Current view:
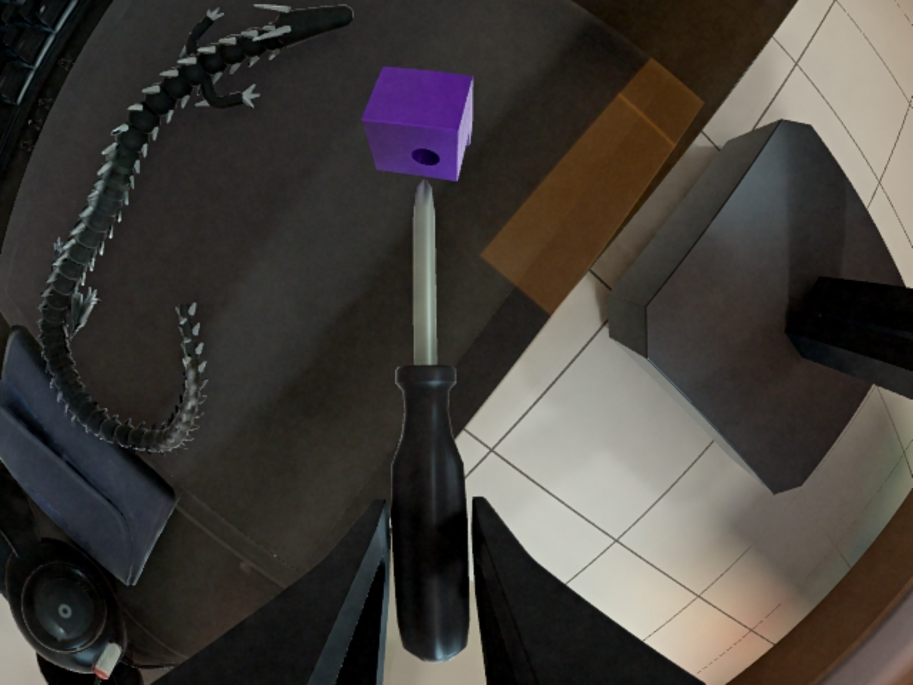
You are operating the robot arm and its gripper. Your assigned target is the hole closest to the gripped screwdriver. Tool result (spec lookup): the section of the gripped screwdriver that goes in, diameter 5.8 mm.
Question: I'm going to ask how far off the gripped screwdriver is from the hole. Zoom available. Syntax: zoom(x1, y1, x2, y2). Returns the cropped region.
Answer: zoom(350, 130, 500, 280)
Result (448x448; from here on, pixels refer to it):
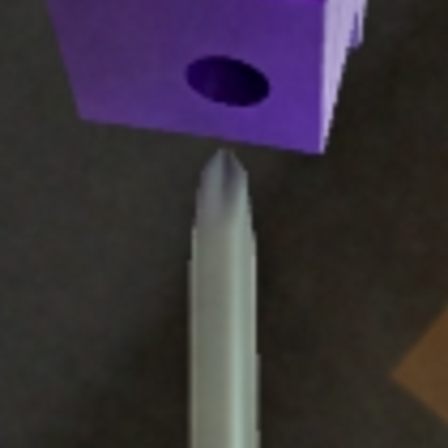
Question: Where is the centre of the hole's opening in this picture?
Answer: (227, 81)
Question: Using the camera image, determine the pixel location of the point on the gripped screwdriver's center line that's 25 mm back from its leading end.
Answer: (223, 398)
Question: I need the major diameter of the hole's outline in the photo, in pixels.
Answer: 87 px
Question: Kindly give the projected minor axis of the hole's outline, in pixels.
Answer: 46 px
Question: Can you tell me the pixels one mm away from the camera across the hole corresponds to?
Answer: 6.0
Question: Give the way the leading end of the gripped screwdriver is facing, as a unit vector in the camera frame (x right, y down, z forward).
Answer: [-0.03, -0.99, 0.15]
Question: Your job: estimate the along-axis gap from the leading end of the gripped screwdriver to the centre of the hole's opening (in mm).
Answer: 2.2 mm
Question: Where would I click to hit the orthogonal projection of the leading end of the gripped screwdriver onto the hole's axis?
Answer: (221, 101)
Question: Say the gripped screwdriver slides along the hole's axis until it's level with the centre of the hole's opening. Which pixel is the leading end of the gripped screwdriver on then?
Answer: (228, 131)
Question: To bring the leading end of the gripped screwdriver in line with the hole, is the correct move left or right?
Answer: left
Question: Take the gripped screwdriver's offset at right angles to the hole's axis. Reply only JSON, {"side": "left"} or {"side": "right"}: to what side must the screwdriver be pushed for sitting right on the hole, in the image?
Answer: {"side": "left"}
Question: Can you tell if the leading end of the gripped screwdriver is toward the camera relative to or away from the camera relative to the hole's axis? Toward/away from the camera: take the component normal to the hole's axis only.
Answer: away
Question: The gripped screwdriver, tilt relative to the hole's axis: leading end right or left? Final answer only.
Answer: left
